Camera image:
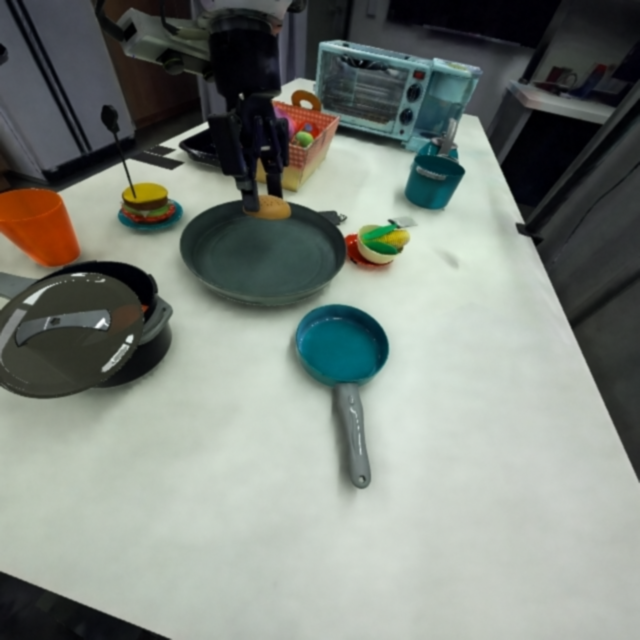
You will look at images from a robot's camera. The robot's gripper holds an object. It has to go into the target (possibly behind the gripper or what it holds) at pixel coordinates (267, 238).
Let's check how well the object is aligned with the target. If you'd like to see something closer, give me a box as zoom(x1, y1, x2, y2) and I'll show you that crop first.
zoom(120, 100, 430, 410)
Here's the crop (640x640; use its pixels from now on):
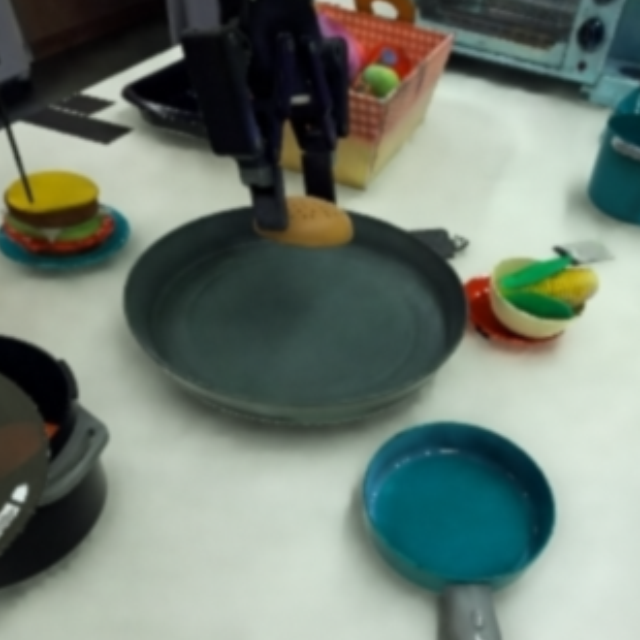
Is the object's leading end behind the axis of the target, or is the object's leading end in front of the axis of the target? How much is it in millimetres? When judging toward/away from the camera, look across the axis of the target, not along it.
Can't tell exactly from this view: somewhere between 4 mm in front and 7 mm behind. I'd look again from closer, or from another side.
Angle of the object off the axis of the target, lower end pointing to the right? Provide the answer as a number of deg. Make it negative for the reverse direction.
-4
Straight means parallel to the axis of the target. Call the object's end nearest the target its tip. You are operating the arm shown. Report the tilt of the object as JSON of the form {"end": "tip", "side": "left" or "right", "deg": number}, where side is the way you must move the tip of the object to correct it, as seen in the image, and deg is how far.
{"end": "tip", "side": "right", "deg": 4}
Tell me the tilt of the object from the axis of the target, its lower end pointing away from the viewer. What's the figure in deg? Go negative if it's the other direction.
-14
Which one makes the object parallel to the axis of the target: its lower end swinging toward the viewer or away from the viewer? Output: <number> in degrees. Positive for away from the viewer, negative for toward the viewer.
14
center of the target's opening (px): (305,286)
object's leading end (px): (303,232)
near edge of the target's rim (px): (307,402)
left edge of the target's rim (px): (129,280)
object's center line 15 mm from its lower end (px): (304,209)
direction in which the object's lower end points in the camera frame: [-0.15, 0.81, 0.57]
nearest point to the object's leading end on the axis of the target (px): (304,234)
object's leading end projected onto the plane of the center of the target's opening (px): (304,284)
